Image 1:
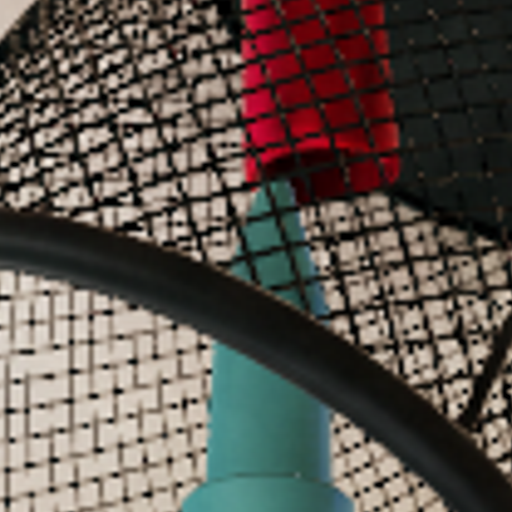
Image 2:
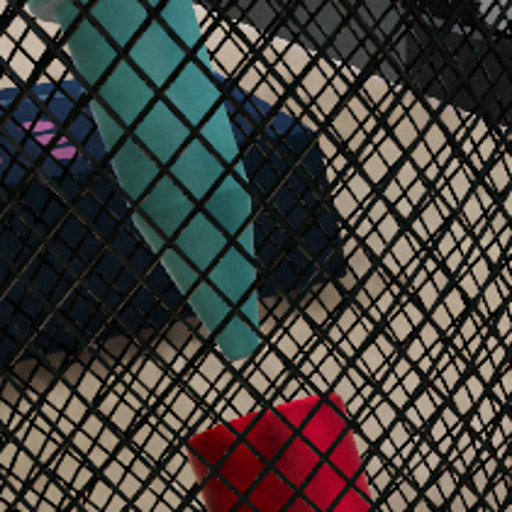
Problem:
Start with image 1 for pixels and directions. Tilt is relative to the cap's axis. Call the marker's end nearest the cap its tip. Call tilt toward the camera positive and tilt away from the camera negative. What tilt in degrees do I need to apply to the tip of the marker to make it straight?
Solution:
+8°
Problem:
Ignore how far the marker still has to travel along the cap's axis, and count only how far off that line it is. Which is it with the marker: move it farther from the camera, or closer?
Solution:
Move it farther from the camera, 9.8 mm.
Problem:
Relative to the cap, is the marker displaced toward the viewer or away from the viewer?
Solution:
Toward the viewer
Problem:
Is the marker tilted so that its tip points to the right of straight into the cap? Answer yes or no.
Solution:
yes
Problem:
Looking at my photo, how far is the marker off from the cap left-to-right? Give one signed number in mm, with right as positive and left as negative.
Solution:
-4.9 mm
